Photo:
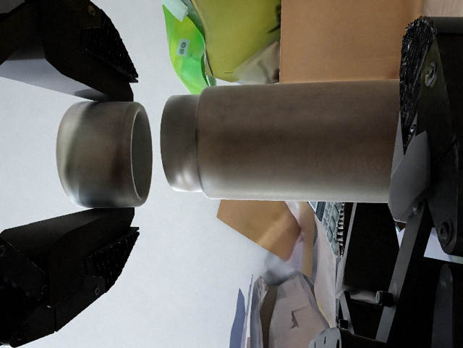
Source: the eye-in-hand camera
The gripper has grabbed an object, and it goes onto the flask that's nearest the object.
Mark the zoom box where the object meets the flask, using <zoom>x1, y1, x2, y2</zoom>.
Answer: <zoom>20, 60, 240, 280</zoom>
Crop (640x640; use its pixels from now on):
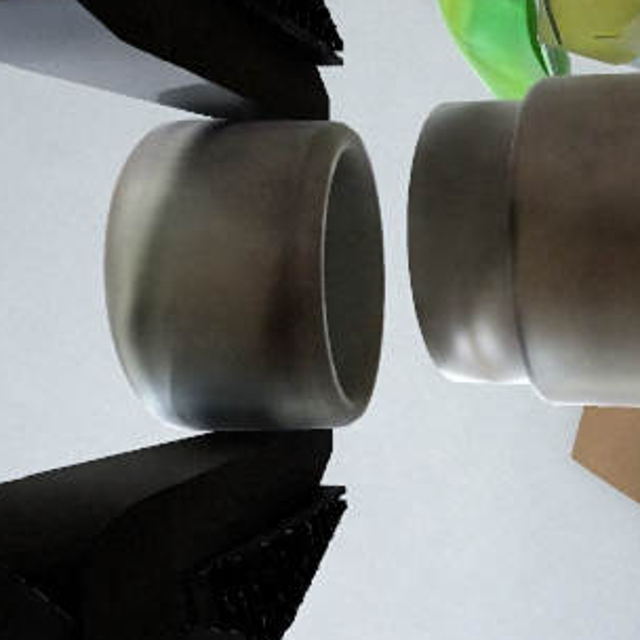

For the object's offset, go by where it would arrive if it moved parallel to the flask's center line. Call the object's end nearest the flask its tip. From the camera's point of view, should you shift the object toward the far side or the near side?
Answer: The near side

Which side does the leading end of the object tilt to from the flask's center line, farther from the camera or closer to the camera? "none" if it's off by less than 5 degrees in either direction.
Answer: Farther

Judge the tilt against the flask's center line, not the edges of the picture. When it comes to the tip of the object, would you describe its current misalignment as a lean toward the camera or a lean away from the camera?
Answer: Away
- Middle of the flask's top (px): (458, 244)
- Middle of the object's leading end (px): (357, 276)
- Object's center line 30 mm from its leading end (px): (207, 275)
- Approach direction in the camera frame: [0.99, 0.00, -0.15]
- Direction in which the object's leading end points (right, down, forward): [1.00, 0.00, 0.09]
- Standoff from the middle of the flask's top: 23.3 mm
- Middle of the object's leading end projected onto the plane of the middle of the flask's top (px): (466, 274)
